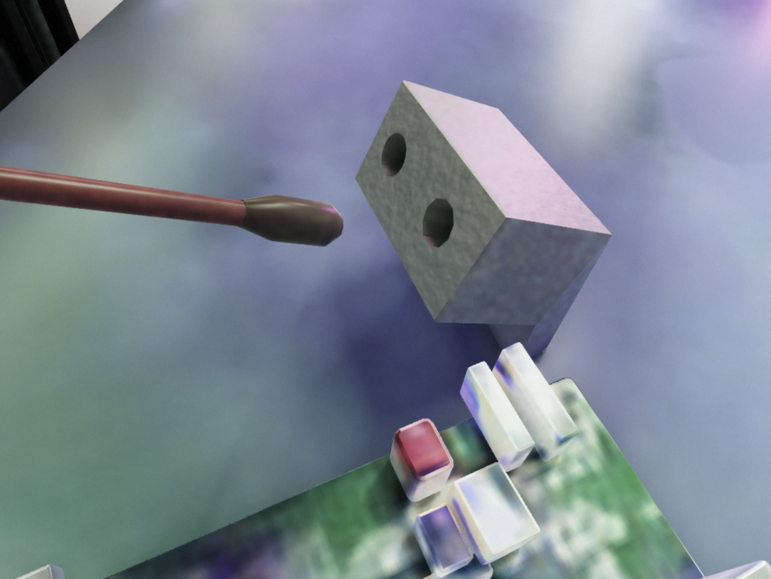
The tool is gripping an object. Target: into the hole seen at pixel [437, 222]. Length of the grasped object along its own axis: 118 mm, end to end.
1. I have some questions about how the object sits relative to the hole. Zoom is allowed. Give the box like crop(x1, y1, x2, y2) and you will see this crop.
crop(160, 10, 590, 440)
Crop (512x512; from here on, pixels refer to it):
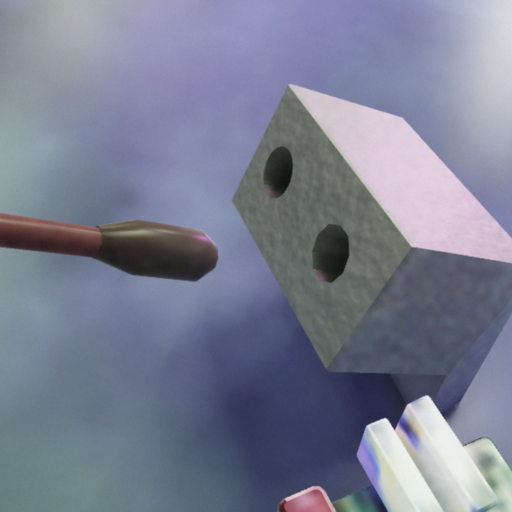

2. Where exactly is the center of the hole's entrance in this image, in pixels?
(330, 253)

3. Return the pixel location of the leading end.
(210, 257)

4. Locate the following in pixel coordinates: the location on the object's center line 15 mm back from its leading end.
(126, 246)

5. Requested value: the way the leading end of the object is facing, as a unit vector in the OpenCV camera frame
[0.83, 0.05, 0.55]

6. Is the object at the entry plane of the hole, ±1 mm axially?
no

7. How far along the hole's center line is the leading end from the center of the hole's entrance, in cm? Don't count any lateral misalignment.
3.2 cm

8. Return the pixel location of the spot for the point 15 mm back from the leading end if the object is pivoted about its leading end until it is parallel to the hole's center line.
(127, 246)

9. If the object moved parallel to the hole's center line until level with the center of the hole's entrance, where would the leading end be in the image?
(357, 275)

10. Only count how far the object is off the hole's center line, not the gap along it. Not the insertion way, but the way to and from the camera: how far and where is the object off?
9 mm too close to the camera

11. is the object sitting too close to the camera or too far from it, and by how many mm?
too close to the camera, 9 mm

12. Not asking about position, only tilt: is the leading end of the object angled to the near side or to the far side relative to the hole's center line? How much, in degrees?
0.5 degrees to the near side

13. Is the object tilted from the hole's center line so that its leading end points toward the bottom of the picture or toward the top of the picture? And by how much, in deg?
0.1 degrees down

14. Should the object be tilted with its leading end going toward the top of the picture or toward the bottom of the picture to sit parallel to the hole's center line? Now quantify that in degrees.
0.1 degrees up
